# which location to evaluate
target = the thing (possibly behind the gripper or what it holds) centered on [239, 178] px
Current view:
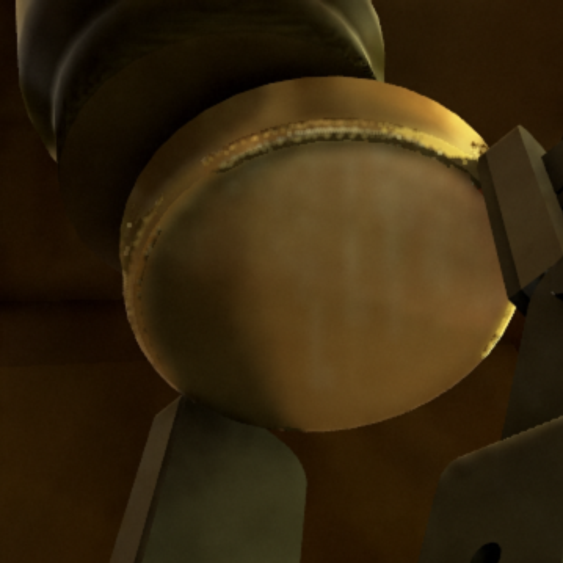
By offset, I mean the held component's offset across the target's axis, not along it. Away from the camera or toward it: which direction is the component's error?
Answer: Away from the camera.
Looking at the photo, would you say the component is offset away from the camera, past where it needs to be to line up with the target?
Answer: Yes
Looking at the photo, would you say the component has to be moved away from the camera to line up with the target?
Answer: No
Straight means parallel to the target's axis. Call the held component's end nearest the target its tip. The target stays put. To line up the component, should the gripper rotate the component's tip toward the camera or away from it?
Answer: Rotate the tip 8° toward the camera.
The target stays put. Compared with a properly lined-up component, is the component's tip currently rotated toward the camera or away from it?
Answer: The tip is rotated 8° away from the camera.
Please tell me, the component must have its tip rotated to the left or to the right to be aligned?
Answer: To the left.
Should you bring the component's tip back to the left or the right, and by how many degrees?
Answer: The left, 5°
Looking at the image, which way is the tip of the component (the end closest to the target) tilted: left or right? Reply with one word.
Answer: right
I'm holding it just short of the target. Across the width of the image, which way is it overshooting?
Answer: To the right.
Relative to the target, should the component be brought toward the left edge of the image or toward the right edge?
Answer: It should be brought toward the left edge.
